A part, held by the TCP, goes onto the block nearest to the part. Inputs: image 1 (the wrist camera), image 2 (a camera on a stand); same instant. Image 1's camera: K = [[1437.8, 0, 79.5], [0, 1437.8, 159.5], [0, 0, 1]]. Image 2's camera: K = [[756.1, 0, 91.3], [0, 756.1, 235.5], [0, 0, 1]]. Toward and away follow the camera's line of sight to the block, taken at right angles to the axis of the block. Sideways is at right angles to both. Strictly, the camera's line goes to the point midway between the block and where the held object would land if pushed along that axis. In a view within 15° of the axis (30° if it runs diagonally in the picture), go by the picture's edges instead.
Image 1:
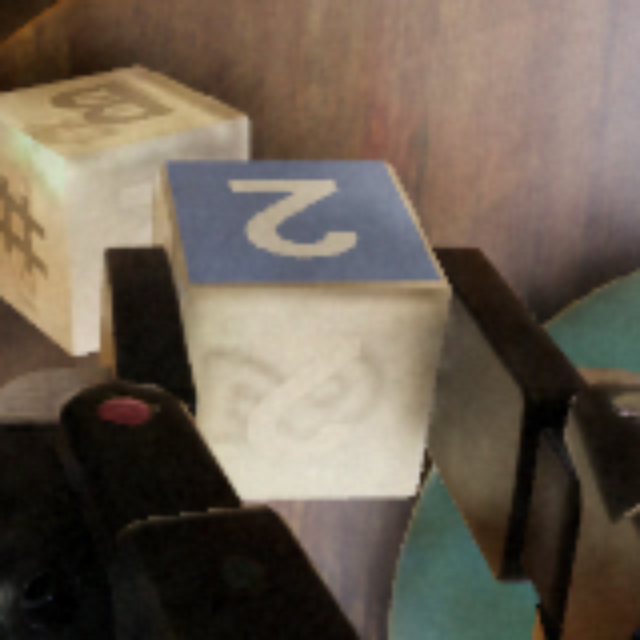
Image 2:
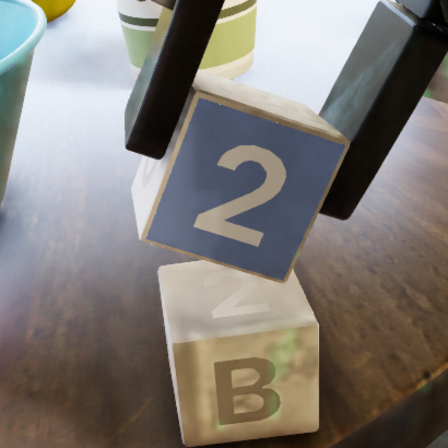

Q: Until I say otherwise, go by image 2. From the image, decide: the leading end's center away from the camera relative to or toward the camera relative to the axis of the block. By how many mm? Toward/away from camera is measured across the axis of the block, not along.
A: 1.9 mm toward
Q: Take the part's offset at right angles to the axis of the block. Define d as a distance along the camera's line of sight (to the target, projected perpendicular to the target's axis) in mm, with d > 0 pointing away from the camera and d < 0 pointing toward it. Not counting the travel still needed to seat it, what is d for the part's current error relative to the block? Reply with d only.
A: -1.9
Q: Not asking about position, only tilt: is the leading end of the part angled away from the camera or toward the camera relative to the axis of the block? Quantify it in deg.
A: 11° toward
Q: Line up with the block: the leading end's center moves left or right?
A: Right
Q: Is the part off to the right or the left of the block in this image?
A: The left
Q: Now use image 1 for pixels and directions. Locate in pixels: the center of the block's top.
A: [163, 236]
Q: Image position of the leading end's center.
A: [263, 258]
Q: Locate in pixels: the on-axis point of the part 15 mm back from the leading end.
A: [283, 325]
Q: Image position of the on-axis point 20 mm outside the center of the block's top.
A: [248, 290]
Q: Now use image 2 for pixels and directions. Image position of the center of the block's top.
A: [231, 291]
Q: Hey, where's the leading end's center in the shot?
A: [201, 235]
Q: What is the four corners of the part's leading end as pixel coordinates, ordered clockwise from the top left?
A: [129, 190], [254, 229], [286, 287], [137, 242]
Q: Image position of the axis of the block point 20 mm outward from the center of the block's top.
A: [226, 210]
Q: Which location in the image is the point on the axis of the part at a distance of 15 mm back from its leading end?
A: [229, 167]
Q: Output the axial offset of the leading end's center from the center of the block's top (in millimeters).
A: 15.6
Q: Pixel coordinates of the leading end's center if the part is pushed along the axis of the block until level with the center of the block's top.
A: [207, 298]
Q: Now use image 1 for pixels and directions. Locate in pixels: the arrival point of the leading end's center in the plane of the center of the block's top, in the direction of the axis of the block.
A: [196, 219]
